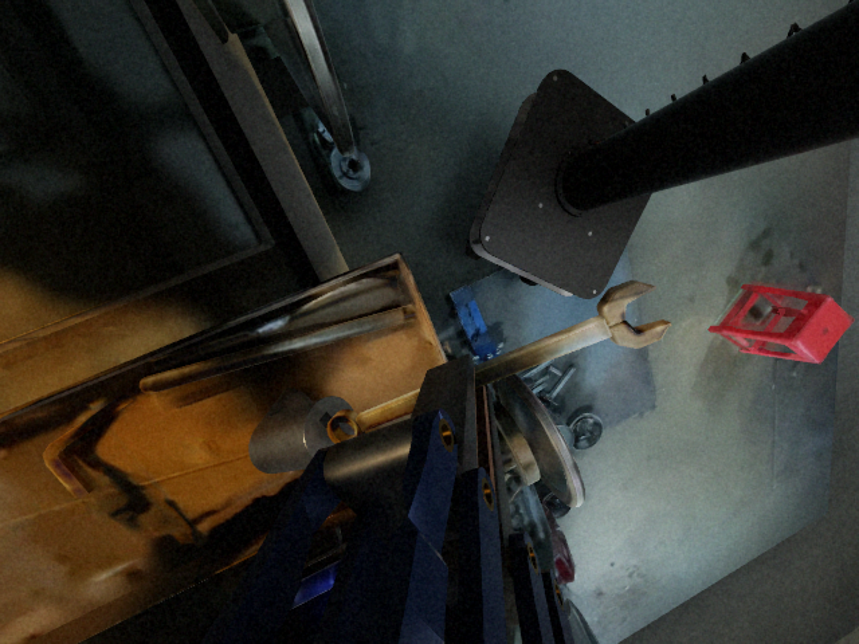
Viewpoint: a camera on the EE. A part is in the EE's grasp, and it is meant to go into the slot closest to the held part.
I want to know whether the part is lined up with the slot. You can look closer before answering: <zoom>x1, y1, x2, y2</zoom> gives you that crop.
<zoom>260, 310, 440, 490</zoom>
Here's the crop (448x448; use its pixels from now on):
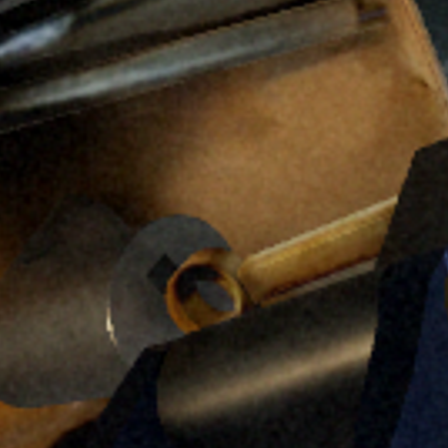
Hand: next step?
Swing the part's back end 6° toward the bottom of the picture and 9° to the near side, pivoting on its leading end. Roll it 9° counterclockwise, as seen from its back end. Shift the part 3.0 mm toward the top of the picture and 5.9 mm to the far side. Then push it straight in.
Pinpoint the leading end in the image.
(180, 310)
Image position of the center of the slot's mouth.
(182, 295)
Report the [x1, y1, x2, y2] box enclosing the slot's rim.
[146, 252, 215, 337]
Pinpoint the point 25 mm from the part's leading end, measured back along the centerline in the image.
(274, 272)
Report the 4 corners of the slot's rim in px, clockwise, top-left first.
(165, 252), (215, 312), (199, 337), (146, 275)
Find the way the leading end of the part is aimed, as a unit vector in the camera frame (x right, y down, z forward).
[-0.86, 0.43, 0.28]
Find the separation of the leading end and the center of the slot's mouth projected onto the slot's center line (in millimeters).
6.5 mm
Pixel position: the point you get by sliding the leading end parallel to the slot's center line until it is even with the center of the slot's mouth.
(161, 314)
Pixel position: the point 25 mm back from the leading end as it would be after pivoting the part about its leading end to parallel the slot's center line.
(264, 290)
